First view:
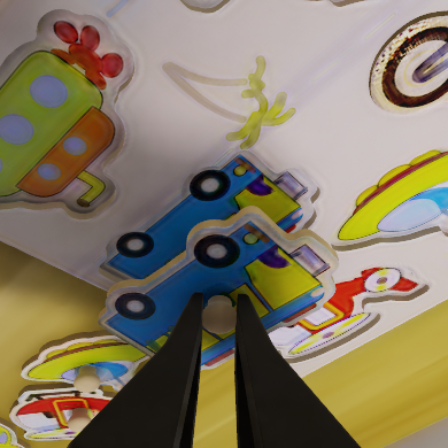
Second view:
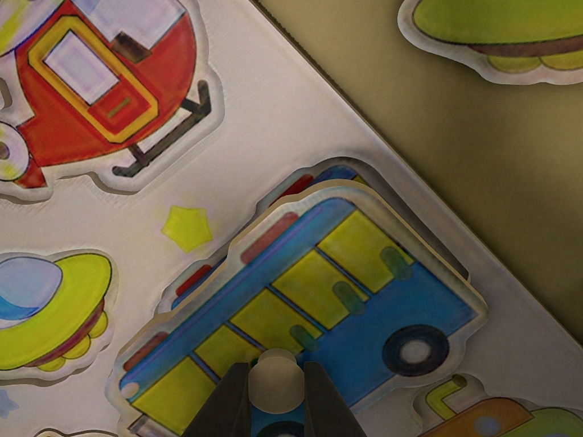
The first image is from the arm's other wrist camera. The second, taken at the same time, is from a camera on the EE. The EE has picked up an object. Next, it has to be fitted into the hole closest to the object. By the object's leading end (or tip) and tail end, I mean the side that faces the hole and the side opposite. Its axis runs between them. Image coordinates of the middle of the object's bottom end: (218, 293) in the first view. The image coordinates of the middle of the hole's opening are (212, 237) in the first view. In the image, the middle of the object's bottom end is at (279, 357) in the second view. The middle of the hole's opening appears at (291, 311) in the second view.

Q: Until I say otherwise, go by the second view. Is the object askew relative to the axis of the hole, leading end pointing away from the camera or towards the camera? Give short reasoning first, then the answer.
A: If it were straight, the object would be seen about 37° from end-on
It's seen about 40° from end-on
Its tail end leans 40 - 37 = 3° away from the camera, so its leading end points towards the camera
Answer: towards
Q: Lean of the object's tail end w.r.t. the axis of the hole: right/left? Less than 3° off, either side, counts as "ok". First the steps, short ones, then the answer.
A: Leading end at (279, 357)
10 mm back along its center line: (279, 391)
If it were straight, that would be at (270, 387)
The difference has a component of 9.5 px right
At about 5.15 px/mm, that's 9.5 / 5.15 = 1.8 mm
Its tail end leans asin(1.8 / 10) = 10° that way, so its leading end points left
Answer: right
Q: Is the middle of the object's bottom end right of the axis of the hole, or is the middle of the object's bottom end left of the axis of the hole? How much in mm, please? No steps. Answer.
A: 0.5 mm right
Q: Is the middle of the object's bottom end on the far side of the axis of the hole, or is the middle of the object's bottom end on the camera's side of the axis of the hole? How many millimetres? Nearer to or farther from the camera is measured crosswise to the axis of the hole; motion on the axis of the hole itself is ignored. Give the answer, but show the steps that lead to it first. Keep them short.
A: The second view: leading end at (279, 357), hole at (291, 311)
The first view: leading end at (218, 293), hole at (212, 237)
Let g be the gap along the axis, d the offset away from the second view's camera, and s the offset to the right in the second view
s ≈ 0.5 mm
In the second view it looks 9.9 mm out along the axis: 0.53 g + 0.85 d = 9.9
In the first view it looks 18.7 mm out along the axis: 0.71 g - 0.63 d - 0.3 s = 18.7
Solving: g = 23.7 mm, d = -3.2 mm
Answer: 3.2 mm to the camera's side
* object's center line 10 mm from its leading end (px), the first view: (218, 316)
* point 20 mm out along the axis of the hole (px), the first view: (220, 279)
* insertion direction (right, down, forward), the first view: [-0.13, -0.71, 0.69]
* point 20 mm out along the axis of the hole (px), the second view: (277, 358)
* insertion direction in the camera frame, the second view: [0.16, -0.36, 0.92]
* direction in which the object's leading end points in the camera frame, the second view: [0.00, -0.44, 0.90]
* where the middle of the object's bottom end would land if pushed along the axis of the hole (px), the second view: (297, 301)
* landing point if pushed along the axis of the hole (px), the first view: (208, 243)
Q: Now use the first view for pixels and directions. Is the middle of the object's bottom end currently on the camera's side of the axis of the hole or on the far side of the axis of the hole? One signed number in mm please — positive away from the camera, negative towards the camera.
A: 2.7
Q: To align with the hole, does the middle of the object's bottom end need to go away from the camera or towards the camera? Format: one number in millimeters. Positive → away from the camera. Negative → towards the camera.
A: -2.7
